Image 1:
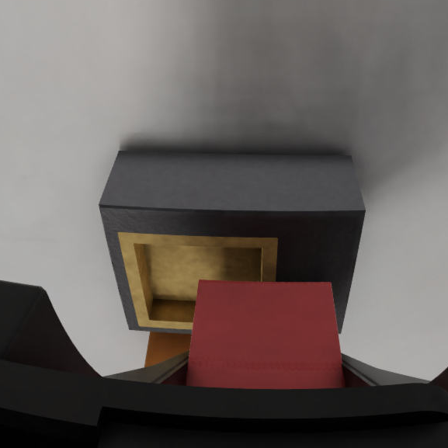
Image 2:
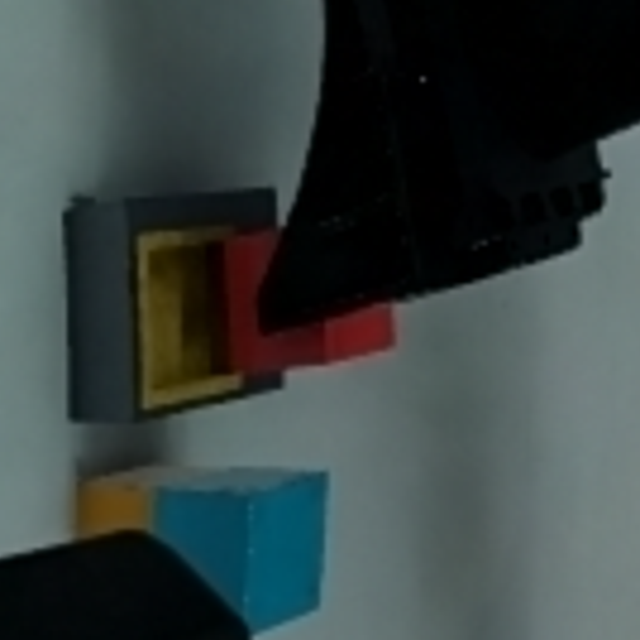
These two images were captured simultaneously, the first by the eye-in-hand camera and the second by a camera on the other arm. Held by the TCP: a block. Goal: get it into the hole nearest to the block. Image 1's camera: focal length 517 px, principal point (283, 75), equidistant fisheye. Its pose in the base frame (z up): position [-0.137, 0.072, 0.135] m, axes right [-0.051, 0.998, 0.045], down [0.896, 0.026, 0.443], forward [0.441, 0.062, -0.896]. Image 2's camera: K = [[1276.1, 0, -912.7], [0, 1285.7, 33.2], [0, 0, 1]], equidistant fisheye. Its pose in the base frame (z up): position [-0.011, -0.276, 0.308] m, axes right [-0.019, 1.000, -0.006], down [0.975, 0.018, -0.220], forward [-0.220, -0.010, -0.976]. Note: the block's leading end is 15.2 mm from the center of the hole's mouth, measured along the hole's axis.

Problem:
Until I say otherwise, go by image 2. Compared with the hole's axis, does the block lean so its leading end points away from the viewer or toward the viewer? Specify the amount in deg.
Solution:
Away, 1°

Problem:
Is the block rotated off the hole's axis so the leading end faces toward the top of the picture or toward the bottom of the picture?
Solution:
Down

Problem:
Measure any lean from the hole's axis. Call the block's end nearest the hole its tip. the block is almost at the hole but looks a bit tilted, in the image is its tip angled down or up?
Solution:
its tip is angled down.

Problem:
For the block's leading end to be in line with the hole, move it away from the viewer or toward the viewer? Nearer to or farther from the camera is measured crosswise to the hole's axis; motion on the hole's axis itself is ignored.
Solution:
Toward

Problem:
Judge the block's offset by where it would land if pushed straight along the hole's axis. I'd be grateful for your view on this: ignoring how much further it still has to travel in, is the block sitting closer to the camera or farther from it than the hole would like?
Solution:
farther

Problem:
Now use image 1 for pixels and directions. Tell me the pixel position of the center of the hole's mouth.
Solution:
(201, 288)

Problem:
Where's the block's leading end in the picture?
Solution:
(263, 322)

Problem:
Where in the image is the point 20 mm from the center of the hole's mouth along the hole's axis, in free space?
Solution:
(196, 334)

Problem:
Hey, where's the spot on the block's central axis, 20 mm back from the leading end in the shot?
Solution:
(263, 372)

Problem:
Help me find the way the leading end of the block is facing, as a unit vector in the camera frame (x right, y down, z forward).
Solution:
[-0.03, -0.40, 0.92]

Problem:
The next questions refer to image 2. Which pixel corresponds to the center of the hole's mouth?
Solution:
(192, 314)

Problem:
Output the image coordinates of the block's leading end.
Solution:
(265, 301)

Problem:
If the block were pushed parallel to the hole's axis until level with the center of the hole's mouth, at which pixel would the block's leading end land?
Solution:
(231, 304)

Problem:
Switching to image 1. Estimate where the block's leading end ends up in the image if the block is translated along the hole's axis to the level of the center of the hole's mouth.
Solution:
(262, 287)
